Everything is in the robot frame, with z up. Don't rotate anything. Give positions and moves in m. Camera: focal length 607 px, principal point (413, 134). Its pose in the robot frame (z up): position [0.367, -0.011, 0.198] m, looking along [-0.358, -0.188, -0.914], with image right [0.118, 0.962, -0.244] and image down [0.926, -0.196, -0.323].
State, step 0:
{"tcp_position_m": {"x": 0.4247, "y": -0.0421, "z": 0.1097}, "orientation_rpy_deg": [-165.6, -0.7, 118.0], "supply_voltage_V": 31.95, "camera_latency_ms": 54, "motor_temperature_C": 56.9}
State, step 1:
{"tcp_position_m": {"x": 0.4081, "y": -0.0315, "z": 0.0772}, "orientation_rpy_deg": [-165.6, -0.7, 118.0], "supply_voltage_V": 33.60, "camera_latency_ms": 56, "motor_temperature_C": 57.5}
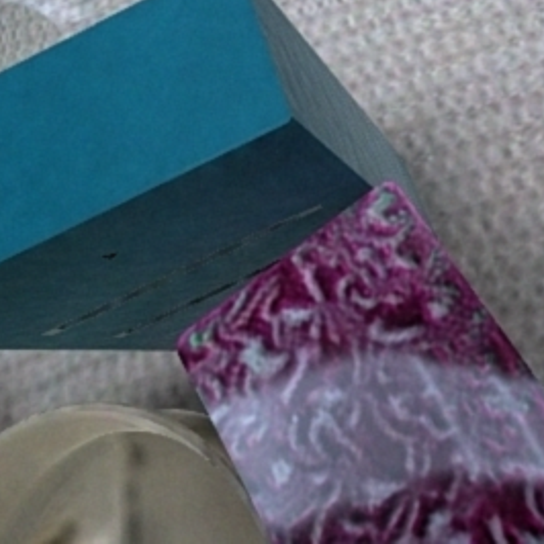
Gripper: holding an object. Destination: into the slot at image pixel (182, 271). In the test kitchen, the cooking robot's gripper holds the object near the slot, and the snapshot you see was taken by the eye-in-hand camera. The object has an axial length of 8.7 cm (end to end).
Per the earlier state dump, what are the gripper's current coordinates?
{"x": 0.4081, "y": -0.0315, "z": 0.0772}
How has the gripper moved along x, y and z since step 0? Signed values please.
{"x": -0.0166, "y": 0.0106, "z": -0.0325}
